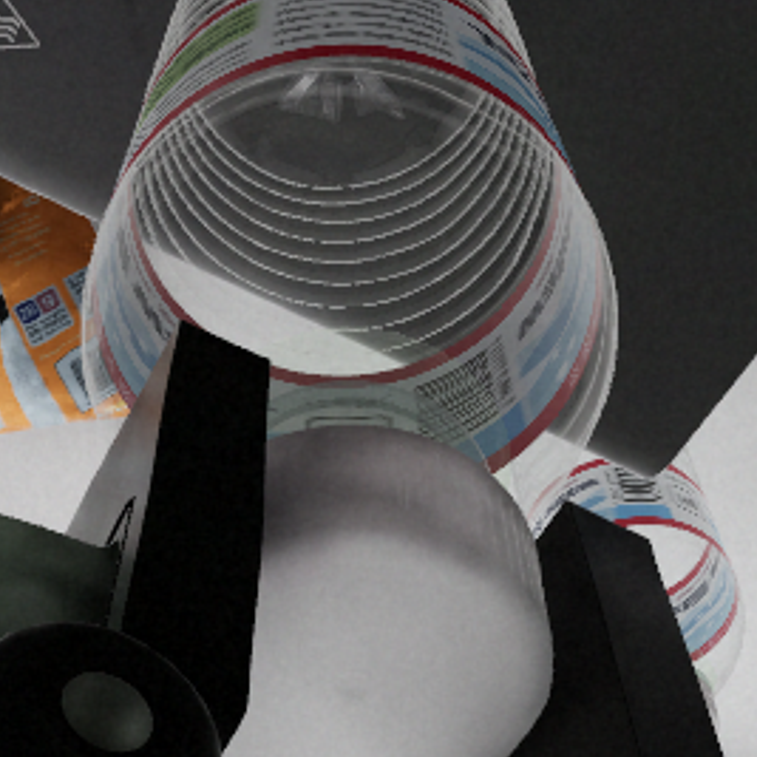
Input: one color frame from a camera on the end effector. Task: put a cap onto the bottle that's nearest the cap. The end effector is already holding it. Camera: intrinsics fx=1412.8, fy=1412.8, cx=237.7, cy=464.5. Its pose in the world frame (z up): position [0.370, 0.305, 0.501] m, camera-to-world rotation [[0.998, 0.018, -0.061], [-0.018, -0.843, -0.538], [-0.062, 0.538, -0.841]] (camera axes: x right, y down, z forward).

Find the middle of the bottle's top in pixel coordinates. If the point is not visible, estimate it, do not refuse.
(348, 514)
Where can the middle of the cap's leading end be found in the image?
(349, 584)
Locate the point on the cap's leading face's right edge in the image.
(538, 583)
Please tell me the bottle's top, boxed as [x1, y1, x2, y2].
[203, 386, 496, 628]
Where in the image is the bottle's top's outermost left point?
(202, 514)
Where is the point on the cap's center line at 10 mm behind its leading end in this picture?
(351, 675)
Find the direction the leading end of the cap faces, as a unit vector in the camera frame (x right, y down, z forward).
[0.05, -0.54, 0.84]
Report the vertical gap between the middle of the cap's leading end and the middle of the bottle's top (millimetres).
30.1 mm
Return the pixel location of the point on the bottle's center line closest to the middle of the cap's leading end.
(349, 732)
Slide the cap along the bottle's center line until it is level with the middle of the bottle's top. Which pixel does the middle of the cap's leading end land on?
(348, 382)
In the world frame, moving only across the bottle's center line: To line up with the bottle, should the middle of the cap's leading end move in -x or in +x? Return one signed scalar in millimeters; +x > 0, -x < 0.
0.4
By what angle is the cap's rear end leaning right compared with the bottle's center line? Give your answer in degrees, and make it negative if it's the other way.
0
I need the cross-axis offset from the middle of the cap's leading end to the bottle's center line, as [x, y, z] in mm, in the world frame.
[0.4, -14.5, 0.0]
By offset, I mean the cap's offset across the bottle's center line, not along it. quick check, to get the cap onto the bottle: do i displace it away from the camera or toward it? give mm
away from the camera, 14.5 mm
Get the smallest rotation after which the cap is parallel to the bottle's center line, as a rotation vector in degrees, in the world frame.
[0, 0, 0]
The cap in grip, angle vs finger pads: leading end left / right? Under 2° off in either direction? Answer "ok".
ok
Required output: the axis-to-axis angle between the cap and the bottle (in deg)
0°
